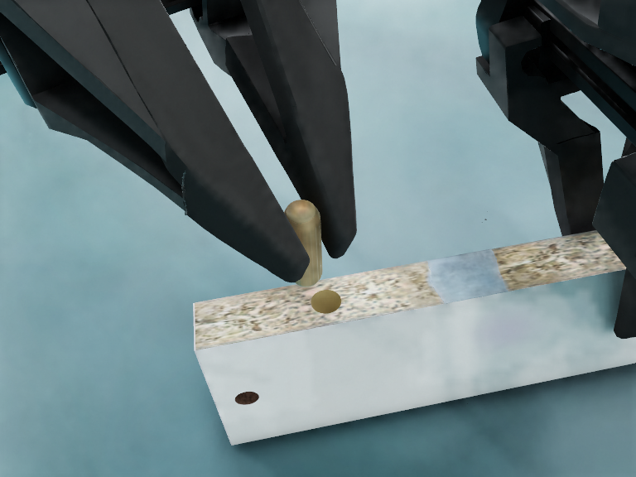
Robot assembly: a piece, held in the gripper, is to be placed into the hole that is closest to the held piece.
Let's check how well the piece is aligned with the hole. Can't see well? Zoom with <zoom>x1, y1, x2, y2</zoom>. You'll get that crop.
<zoom>200, 130, 440, 370</zoom>
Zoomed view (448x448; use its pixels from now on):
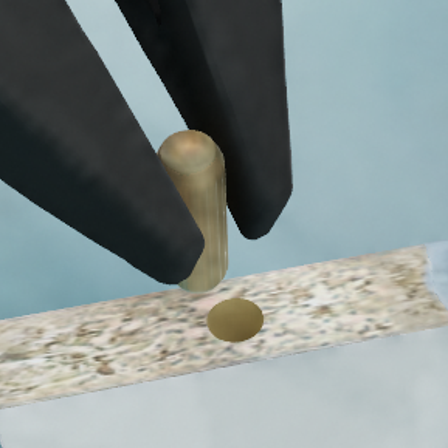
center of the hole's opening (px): (235, 320)
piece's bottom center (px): (198, 273)
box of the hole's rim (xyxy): [206, 298, 263, 342]
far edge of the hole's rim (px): (233, 298)
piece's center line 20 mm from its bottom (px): (190, 178)
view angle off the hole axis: 39°
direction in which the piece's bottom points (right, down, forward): [0.03, 0.59, 0.81]
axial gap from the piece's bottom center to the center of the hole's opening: 16.1 mm
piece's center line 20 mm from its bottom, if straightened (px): (186, 156)
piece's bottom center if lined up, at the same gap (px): (230, 242)
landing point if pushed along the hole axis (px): (206, 351)

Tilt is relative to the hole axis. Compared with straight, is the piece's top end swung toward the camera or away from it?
The top end is swung toward the camera.

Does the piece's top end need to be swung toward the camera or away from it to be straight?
The top end needs to be swung away from the camera.

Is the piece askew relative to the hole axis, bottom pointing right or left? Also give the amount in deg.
left, 1°

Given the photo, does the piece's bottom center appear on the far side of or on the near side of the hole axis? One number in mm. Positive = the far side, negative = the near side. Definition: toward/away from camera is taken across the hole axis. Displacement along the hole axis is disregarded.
-5.0
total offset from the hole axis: 6.7 mm
